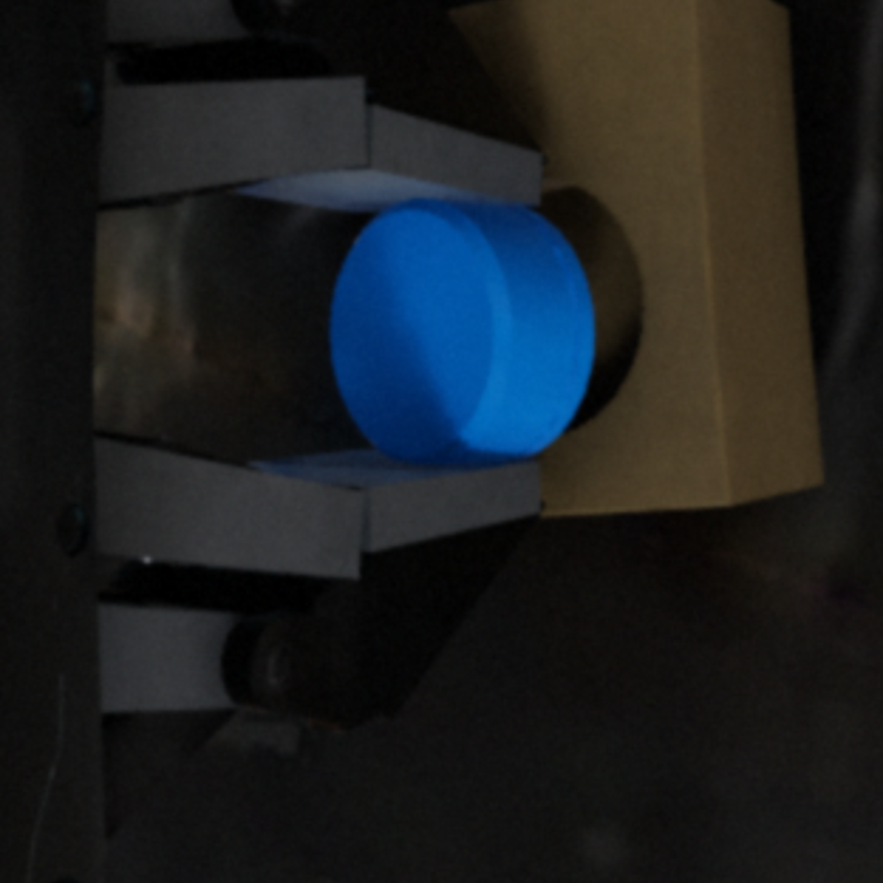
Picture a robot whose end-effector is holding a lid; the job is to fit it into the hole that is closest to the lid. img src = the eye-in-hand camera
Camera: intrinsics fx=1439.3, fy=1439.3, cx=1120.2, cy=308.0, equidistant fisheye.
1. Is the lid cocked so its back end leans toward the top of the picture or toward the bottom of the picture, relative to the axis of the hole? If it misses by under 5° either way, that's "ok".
ok
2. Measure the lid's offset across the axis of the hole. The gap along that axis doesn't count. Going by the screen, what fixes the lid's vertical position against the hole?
Bring it higher
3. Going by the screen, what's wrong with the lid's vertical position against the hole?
It's low
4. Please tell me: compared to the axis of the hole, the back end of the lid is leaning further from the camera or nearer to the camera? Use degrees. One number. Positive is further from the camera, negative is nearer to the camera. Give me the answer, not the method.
+8
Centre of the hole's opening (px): [532, 308]
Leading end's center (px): [500, 332]
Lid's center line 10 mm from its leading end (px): [441, 332]
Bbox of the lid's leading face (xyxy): [415, 205, 596, 459]
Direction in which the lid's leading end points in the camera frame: [0.31, 0.01, 0.95]
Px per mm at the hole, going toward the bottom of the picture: 8.3
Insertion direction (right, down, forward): [0.17, 0.03, 0.99]
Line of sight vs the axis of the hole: 33°
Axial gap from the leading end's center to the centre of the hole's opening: 0.0069 m
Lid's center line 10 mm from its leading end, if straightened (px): [451, 330]
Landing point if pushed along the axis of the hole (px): [531, 333]
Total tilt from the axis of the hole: 9°
